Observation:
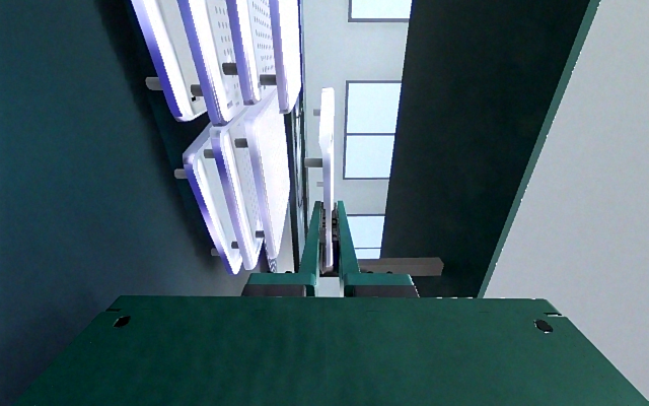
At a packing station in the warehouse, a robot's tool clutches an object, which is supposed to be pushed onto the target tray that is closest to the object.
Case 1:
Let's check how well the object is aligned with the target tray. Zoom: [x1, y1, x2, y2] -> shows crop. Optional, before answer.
[60, 0, 440, 380]
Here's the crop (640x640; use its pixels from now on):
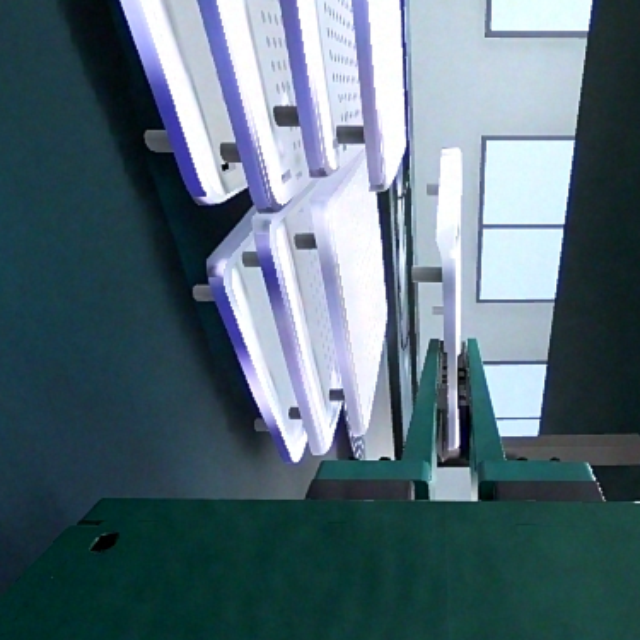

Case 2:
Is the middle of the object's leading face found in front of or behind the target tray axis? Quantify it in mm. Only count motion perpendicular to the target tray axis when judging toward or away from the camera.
Can't tell exactly from this view: somewhere between 19 mm in front and 5 mm behind. A closer look or another angle would help.

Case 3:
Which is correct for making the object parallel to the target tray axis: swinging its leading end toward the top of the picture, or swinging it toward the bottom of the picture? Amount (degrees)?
down, 1 degree

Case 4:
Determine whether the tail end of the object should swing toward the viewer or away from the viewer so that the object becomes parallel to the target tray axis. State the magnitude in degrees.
away, 3 degrees

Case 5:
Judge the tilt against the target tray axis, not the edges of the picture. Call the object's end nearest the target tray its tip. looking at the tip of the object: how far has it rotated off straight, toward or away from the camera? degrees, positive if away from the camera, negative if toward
+3°

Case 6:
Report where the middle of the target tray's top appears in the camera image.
(369, 284)

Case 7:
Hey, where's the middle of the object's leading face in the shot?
(425, 297)

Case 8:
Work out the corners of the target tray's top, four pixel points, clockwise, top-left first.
(372, 145), (388, 318), (365, 445), (328, 206)

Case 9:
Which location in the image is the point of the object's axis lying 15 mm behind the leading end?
(454, 297)

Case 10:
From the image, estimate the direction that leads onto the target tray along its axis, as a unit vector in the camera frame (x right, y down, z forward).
[-1.00, 0.01, -0.02]

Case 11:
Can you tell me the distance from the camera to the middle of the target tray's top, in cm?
22.4 cm

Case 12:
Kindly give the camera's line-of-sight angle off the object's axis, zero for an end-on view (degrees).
85 degrees

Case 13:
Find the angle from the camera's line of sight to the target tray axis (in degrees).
81 degrees

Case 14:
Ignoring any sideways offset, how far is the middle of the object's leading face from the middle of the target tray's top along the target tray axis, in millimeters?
30 mm

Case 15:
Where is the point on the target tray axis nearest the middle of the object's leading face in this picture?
(425, 283)

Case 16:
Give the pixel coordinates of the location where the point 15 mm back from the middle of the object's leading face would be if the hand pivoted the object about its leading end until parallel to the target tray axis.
(454, 297)

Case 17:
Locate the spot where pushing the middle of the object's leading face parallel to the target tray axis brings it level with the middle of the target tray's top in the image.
(367, 297)
